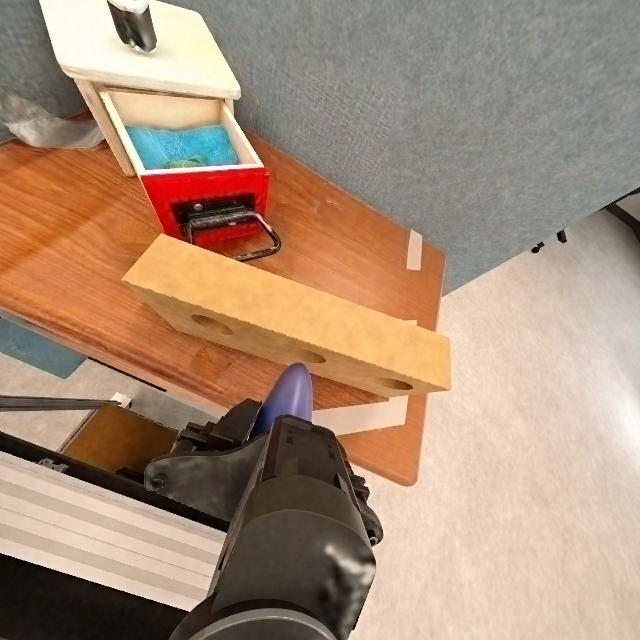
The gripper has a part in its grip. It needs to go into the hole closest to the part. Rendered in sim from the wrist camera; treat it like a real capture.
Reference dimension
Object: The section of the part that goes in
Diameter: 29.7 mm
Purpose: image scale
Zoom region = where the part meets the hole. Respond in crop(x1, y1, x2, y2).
crop(230, 300, 360, 430)
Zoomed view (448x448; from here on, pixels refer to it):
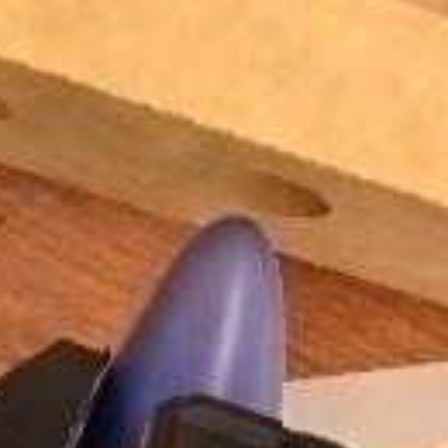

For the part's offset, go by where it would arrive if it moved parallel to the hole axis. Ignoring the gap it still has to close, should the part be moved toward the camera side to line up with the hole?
No

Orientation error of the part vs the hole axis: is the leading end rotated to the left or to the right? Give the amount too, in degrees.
left, 1 deg

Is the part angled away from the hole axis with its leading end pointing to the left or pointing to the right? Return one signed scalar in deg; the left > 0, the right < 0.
+1

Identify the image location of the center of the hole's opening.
(263, 193)

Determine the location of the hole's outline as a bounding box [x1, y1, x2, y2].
[197, 165, 330, 218]

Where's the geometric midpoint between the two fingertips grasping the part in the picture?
(176, 430)

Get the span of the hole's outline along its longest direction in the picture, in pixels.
138 px

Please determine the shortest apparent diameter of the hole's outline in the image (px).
38 px

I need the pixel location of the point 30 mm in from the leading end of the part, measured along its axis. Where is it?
(203, 353)

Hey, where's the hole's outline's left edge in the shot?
(197, 173)

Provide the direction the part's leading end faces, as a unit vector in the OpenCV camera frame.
[0.23, -0.85, 0.47]

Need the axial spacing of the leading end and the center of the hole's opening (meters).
0.0092 m

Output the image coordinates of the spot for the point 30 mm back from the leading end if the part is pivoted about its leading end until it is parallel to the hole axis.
(201, 353)

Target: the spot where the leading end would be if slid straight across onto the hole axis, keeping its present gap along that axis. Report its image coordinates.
(252, 229)

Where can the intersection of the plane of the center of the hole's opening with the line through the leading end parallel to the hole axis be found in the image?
(254, 179)

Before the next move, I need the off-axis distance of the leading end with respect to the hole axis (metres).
0.0096 m
